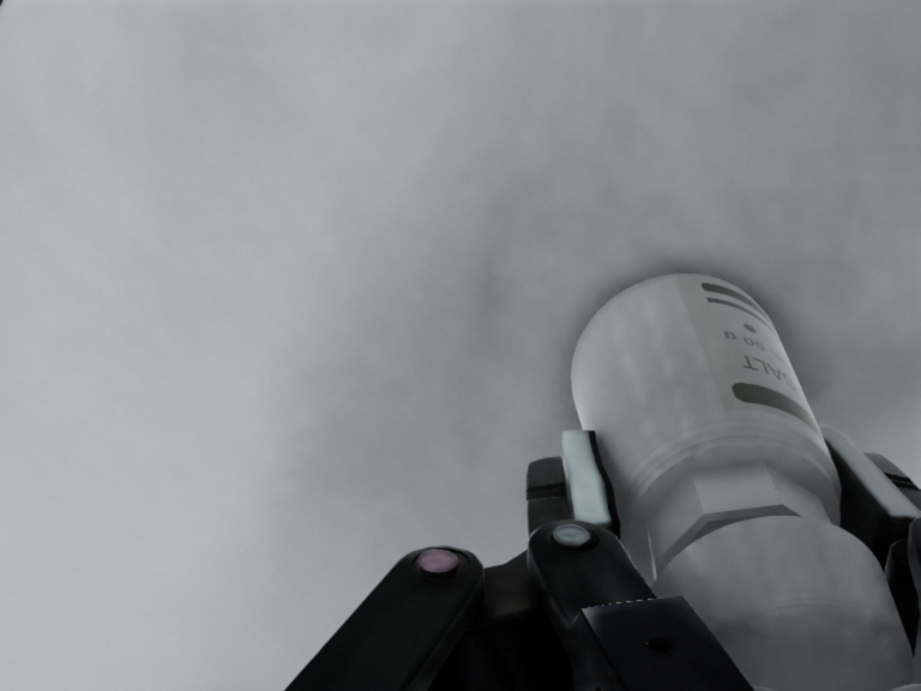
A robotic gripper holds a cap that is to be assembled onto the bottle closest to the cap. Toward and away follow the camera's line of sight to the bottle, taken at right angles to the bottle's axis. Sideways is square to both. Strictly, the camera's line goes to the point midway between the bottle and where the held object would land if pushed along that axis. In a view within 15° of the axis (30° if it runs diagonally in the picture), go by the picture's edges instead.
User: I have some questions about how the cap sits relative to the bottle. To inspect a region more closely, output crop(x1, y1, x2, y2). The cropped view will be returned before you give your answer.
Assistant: crop(471, 241, 921, 691)
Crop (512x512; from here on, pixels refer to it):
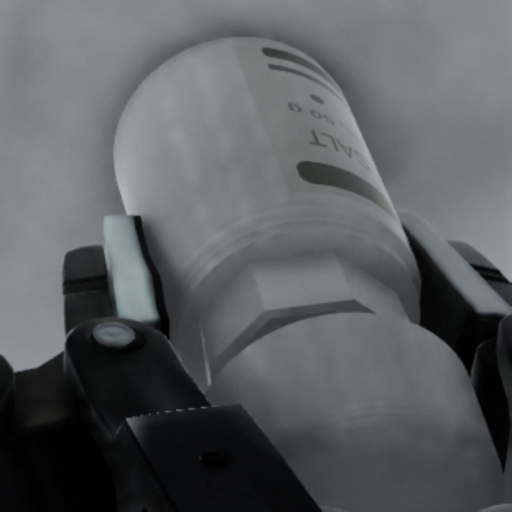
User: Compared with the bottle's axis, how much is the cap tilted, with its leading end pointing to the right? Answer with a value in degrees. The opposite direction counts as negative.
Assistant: -2
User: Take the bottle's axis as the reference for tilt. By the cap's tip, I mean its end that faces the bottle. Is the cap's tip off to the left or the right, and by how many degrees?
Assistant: The left, 2°
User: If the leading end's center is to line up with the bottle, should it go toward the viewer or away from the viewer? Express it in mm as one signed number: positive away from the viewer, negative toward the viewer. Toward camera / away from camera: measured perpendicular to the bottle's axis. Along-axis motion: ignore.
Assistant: 2.4
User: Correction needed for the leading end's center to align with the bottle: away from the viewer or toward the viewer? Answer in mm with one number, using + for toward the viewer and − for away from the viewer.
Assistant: -2.4
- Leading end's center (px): (332, 427)
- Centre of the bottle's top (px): (315, 385)
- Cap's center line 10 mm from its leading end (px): (356, 491)
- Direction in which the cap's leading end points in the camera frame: [0.03, -0.44, 0.90]
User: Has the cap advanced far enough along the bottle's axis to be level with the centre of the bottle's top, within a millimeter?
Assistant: No
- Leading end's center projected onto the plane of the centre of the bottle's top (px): (313, 371)
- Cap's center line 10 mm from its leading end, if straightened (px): (354, 492)
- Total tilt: 2 degrees
